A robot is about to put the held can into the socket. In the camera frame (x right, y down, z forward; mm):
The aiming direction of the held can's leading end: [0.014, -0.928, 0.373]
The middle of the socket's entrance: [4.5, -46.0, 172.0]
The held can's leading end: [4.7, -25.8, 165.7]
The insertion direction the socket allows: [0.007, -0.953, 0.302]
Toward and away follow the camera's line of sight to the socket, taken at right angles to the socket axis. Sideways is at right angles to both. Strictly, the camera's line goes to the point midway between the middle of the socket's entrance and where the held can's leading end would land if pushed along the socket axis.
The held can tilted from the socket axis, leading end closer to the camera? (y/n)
No
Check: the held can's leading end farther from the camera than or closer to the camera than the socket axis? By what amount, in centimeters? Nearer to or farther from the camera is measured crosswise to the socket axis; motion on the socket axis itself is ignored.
Farther, 0.01 cm
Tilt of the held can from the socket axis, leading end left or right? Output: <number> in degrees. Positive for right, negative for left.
0
